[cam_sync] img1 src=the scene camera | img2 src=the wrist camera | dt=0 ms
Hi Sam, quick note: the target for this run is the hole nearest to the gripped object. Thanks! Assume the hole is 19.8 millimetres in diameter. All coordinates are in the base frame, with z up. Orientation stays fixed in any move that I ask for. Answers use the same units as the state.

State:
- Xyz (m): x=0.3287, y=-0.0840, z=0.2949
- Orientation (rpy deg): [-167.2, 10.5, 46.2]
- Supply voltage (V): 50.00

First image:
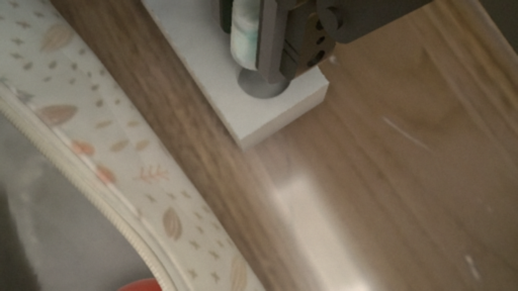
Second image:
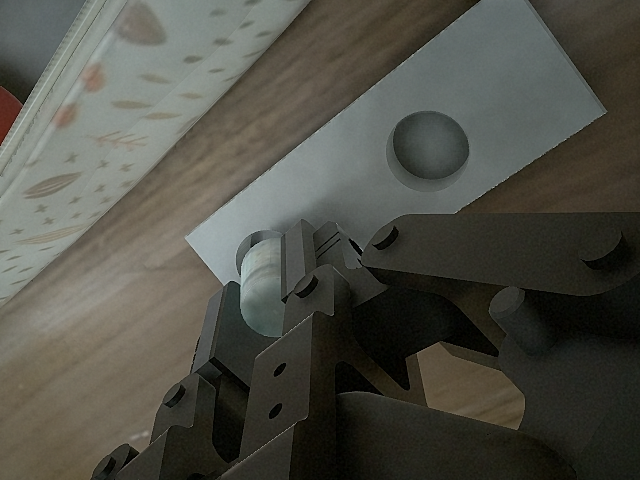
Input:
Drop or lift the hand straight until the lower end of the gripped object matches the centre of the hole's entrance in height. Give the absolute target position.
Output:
x=0.3287, y=-0.0840, z=0.2861
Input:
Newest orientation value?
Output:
[-167.2, 10.5, 46.2]
